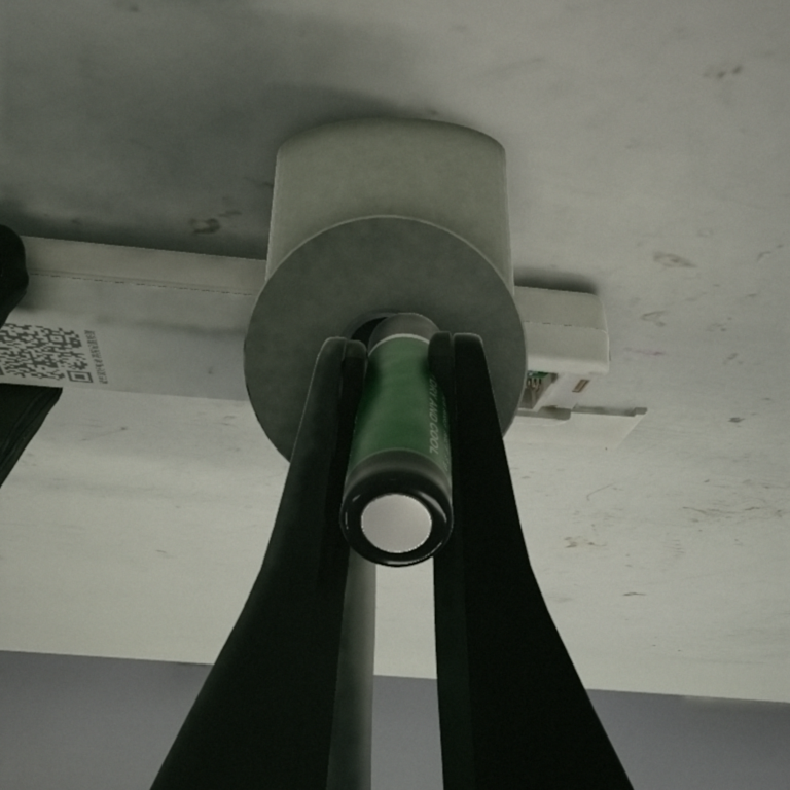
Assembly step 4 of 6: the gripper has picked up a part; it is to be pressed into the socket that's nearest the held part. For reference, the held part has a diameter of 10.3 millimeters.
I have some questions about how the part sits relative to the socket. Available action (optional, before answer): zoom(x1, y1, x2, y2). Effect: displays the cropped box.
zoom(220, 120, 580, 480)
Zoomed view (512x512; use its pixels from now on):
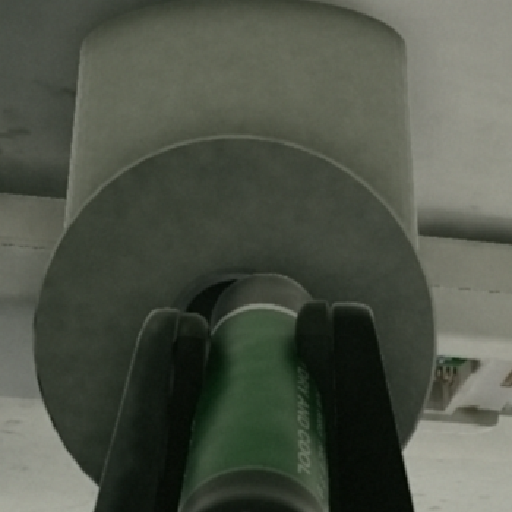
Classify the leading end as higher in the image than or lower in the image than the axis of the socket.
higher
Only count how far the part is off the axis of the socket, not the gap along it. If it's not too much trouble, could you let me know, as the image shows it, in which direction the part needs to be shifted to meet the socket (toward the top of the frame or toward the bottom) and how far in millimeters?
Toward the bottom of the frame, 1.8 mm
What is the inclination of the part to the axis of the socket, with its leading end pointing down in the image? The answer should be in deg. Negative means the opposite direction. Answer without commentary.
-23
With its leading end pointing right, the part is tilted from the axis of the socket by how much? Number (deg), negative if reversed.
1
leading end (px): (265, 317)
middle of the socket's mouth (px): (234, 338)
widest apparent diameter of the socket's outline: 131 px
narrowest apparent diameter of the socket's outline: 129 px
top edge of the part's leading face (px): (265, 268)
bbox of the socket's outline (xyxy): [169, 273, 299, 403]
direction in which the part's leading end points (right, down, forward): [0.03, -0.42, 0.91]
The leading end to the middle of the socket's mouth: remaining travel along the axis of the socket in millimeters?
Unclear from nearly end-on: roughly 7 to 22 mm. A side view would help.
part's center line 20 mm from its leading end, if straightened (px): (263, 310)
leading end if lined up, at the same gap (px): (228, 336)
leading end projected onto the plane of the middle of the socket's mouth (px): (267, 321)
